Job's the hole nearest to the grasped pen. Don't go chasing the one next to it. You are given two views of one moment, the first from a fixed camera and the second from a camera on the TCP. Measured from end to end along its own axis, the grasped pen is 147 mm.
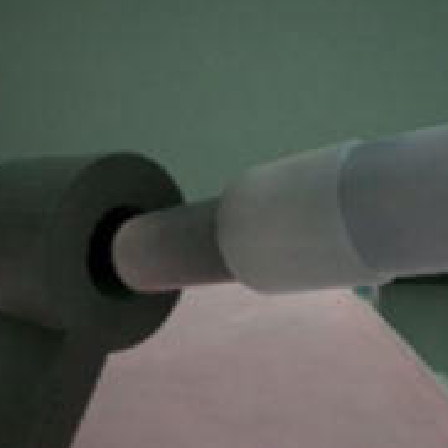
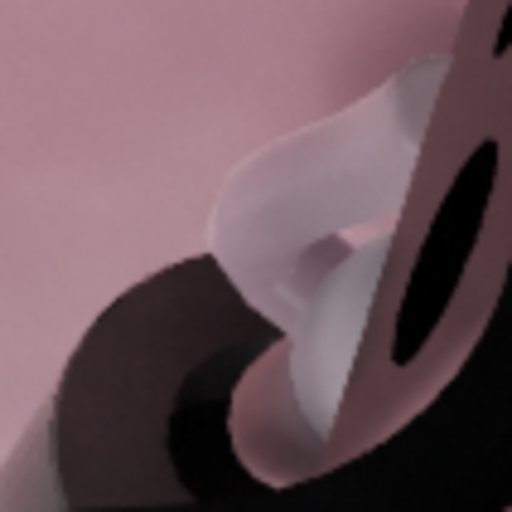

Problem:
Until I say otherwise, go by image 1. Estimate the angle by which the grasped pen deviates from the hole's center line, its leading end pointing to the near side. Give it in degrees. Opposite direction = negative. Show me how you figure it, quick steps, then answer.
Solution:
If it were straight, the grasped pen would be seen about 45° from end-on
It's seen about 42° from end-on
Its tail end leans 45 - 42 = 3° to the near side, so its leading end points to the far side
=> -3
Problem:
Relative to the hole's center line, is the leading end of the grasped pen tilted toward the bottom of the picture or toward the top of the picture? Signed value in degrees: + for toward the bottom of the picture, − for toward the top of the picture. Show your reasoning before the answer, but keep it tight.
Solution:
Leading end at (136, 255)
30 mm back along its center line: (323, 224)
If it were straight, that would be at (328, 286)
The difference has a component of 59.2 px toward the top of the picture
At about 9.15 px/mm, that's 59.2 / 9.15 = 6.5 mm
Its tail end leans asin(6.5 / 30) = 13° that way, so its leading end points toward the bottom of the picture
=> 13
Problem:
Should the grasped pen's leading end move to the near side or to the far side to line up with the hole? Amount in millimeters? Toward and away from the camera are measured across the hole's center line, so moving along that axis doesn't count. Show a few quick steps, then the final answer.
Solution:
Image 1: leading end at (136, 255), hole at (125, 253)
Image 2: leading end at (299, 420), hole at (271, 433)
Let g be the gap along the axis, d the offset away from image 1's camera, and s the offset downward in image 1
s ≈ 0.1 mm
In image 1 it looks 1.5 mm out along the axis: 0.69 g + 0.72 d = 1.5
In image 2 it looks 1.0 mm across the axis (right is positive): -1.0 d - 0.09 s = 1.0
Solving: g = 3.2 mm, d = -1.0 mm
=> 1.0 mm to the far side
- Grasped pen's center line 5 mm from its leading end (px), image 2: (319, 405)
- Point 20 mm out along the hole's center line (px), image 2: (367, 307)
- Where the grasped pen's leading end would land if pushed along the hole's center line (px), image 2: (284, 439)
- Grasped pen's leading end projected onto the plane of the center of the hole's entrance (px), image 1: (120, 253)
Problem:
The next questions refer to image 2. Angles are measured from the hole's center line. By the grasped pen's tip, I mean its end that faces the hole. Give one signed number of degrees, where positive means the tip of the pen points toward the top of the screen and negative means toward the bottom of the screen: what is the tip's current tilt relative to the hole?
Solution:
13
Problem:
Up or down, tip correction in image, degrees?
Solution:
Down 13°
